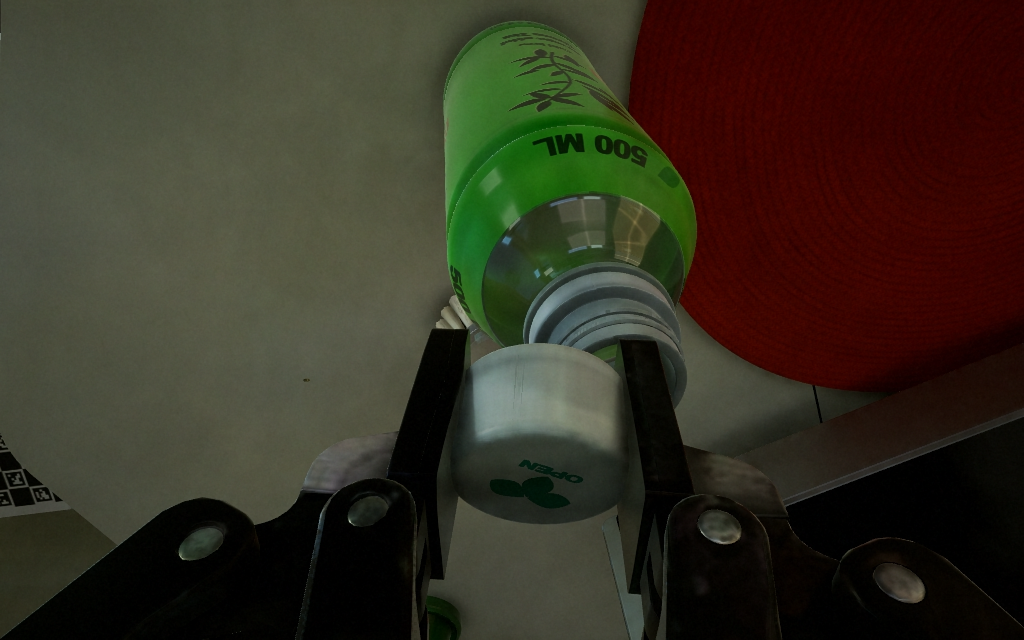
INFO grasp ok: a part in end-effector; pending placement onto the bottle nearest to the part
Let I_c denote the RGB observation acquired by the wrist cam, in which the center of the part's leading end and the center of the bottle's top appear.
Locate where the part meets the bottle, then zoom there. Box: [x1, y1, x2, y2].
[260, 60, 830, 630]
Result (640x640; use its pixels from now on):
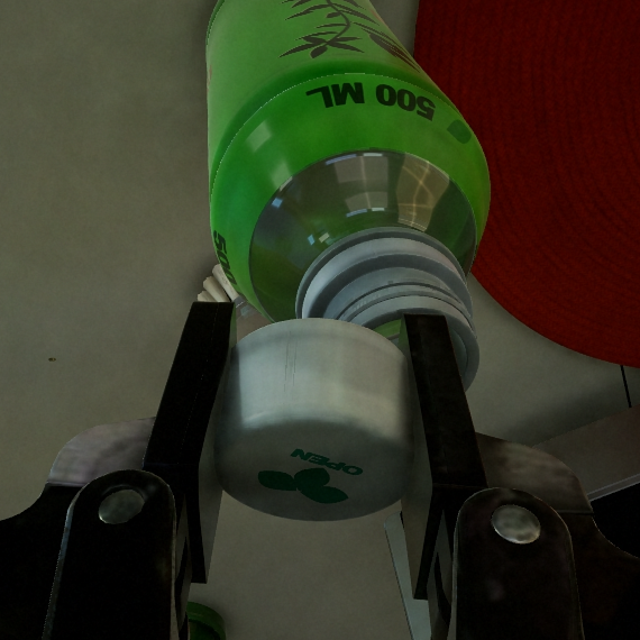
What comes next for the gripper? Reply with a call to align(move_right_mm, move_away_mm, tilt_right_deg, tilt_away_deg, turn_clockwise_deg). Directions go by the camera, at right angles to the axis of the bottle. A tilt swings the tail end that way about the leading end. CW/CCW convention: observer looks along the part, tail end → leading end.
align(14.2, 8.3, 11, -11, 0)
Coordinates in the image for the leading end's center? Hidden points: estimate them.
(316, 377)
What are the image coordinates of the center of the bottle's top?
(405, 370)
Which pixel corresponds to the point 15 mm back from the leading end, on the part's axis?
(313, 462)
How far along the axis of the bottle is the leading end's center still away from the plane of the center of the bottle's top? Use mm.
5.8 mm
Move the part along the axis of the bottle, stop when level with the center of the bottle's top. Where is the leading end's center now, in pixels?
(311, 354)
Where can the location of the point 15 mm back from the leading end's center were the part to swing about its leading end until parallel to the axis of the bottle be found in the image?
(329, 446)
